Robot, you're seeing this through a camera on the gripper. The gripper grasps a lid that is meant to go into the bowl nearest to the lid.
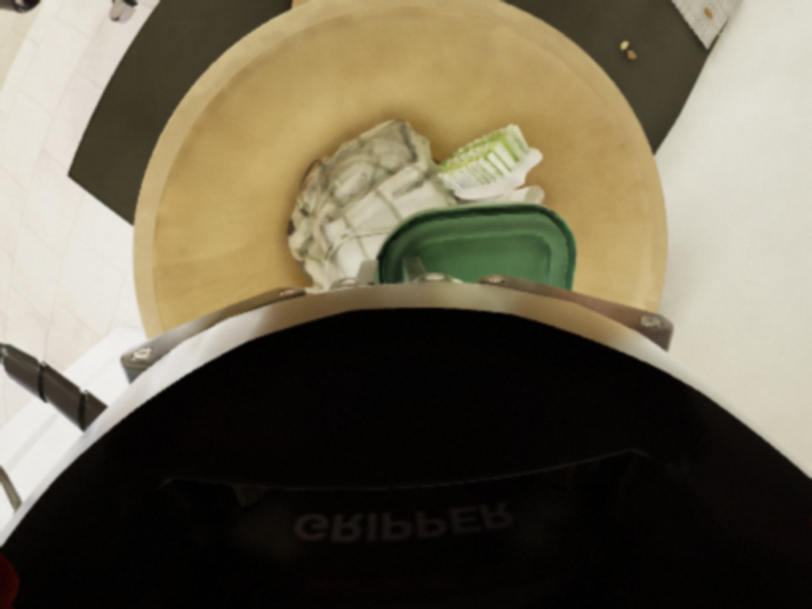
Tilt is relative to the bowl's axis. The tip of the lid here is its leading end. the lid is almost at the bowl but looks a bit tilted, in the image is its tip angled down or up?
its tip is angled up.
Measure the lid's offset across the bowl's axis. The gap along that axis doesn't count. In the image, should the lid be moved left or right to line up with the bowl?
Left
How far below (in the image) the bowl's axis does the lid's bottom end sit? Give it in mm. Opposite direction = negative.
+0.8
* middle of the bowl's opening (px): (433, 293)
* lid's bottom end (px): (477, 299)
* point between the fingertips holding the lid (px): (391, 282)
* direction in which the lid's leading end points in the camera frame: [-0.12, -0.51, 0.85]
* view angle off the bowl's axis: 22°
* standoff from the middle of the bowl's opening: 9.2 mm
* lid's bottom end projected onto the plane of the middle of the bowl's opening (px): (472, 293)
